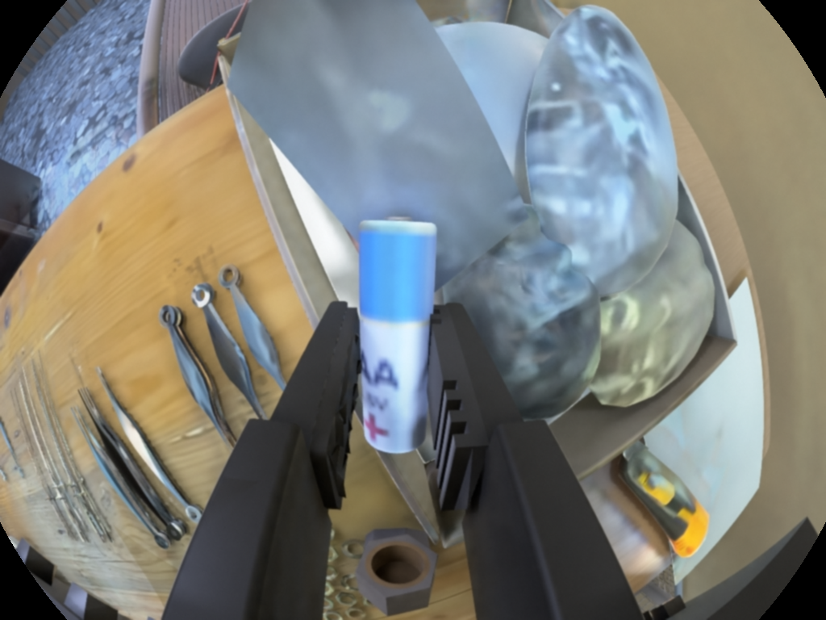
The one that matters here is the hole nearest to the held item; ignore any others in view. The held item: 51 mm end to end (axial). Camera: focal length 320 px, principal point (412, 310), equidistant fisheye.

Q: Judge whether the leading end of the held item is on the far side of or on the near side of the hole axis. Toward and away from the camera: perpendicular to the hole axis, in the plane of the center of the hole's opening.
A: Far side
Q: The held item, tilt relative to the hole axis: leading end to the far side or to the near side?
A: Far side
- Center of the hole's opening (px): (397, 563)
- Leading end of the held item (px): (395, 437)
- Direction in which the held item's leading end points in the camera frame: [-0.03, 0.96, 0.28]
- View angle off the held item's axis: 51°
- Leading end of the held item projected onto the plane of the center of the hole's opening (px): (396, 558)
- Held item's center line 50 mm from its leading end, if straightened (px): (397, 222)
